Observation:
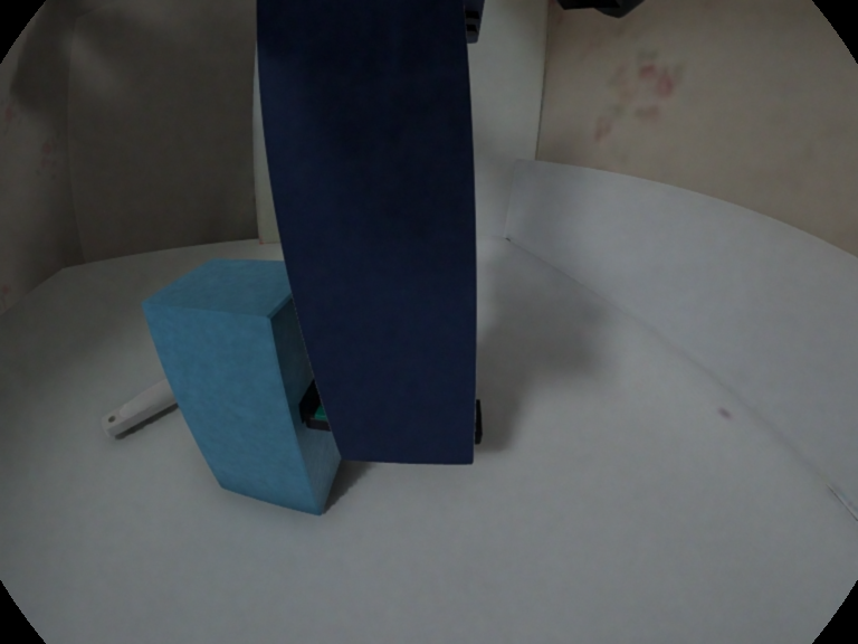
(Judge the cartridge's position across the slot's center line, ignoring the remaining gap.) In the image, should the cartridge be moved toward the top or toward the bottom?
Top
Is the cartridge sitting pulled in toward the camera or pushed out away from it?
Pushed out away from the camera, 1.3 mm.
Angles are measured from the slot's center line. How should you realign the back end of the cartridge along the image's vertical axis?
Tilt it down
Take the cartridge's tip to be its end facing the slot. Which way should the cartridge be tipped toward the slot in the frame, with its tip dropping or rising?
rising
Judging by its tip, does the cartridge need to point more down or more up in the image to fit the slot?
up
